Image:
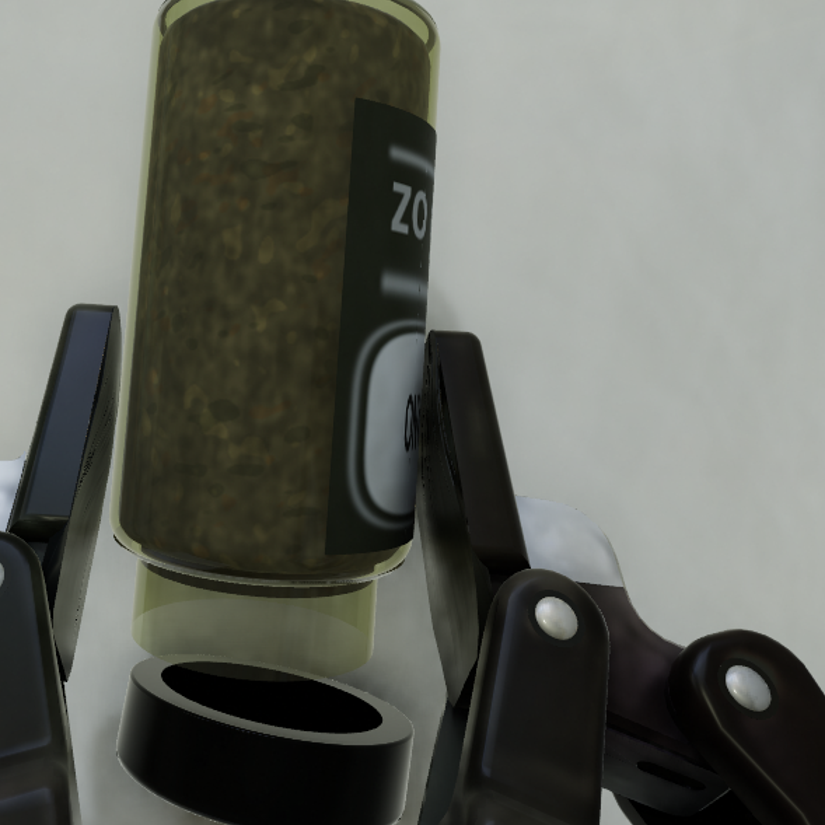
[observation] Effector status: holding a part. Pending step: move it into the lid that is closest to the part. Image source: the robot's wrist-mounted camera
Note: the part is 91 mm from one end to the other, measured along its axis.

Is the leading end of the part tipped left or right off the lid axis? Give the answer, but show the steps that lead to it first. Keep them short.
Leading end at [251, 634]
50 mm back along its center line: [277, 287]
If it were straight, that would be at [308, 297]
The difference has a component of 30.7 px left
At about 6.57 px/mm, that's 30.7 / 6.57 = 4.7 mm
Its back end leans asin(4.7 / 50) = 5° that way, so its leading end points right
Final answer: right
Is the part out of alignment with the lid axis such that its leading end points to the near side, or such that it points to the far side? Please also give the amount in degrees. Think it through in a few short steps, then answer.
If it were straight, the part would be seen about 80° from end-on
It's seen about 72° from end-on
Its back end leans 80 - 72 = 8° to the near side, so its leading end points to the far side
Final answer: 8 degrees to the far side
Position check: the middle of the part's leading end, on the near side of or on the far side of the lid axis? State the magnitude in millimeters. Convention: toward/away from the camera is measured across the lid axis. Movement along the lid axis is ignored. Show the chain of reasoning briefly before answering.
Leading end at [251, 634], lid at [270, 693]
Gap along the axis ≈ 10.4 mm
Pushed straight in, it lands at [238, 712]
Its miss has a component of 24.8 px to the near side
Scale that way ≈ 1.72 px/mm
Offset = 24.8 / 1.72 = 14.4 mm
Final answer: 14.4 mm to the near side
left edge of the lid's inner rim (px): [161, 670]
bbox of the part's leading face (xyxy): [131, 598, 372, 681]
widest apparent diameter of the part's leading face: 243 px
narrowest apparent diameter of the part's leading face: 80 px
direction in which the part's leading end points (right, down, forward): [-0.08, 0.99, -0.09]
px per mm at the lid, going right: 6.4
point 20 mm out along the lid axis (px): [292, 561]
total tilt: 10 degrees
